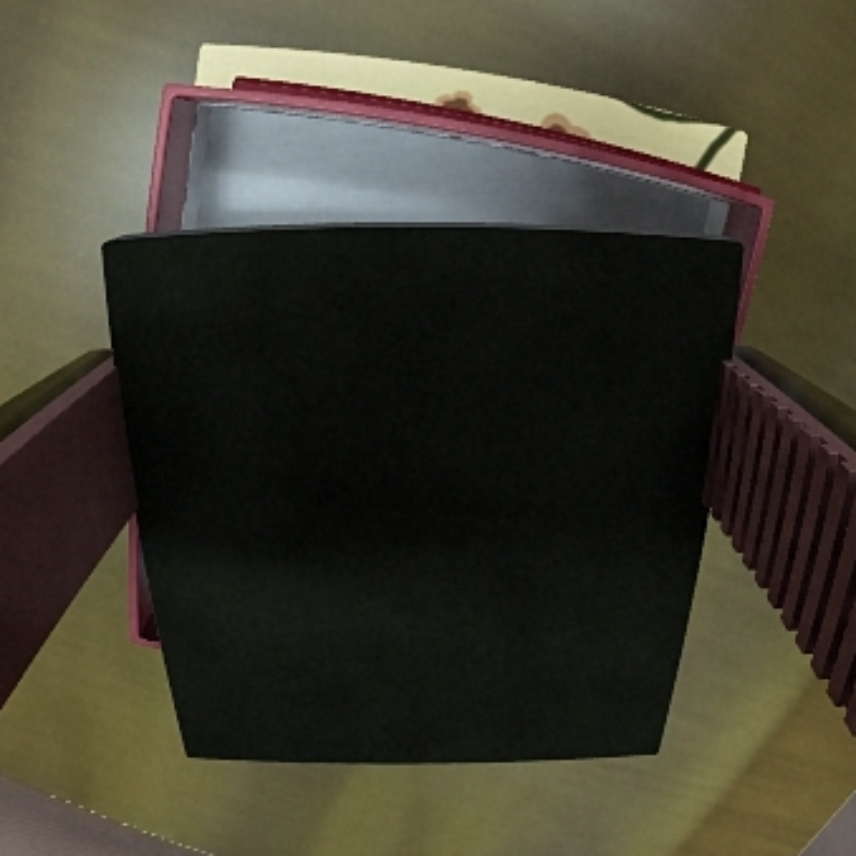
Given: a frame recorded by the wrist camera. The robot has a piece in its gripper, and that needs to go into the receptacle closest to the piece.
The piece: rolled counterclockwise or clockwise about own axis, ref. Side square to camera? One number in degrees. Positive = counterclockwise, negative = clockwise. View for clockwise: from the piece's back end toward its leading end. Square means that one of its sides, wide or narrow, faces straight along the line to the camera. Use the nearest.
-1

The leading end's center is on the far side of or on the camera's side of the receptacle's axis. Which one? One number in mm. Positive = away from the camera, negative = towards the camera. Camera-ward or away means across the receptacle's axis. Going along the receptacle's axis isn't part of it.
+11

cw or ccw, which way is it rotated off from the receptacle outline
ccw

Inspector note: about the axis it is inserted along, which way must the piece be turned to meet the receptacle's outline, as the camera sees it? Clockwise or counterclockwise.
clockwise

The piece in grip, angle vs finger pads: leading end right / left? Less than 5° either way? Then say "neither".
neither
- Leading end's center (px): (422, 516)
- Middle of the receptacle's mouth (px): (421, 438)
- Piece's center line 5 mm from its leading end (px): (423, 533)
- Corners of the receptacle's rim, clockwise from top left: (171, 92), (765, 206), (610, 707), (136, 639)
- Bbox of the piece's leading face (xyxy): [121, 234, 723, 728]
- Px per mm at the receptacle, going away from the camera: 6.9
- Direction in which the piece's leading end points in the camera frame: [-0.02, -0.43, 0.90]
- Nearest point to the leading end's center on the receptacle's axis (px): (421, 443)
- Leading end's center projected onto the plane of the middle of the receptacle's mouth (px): (422, 510)
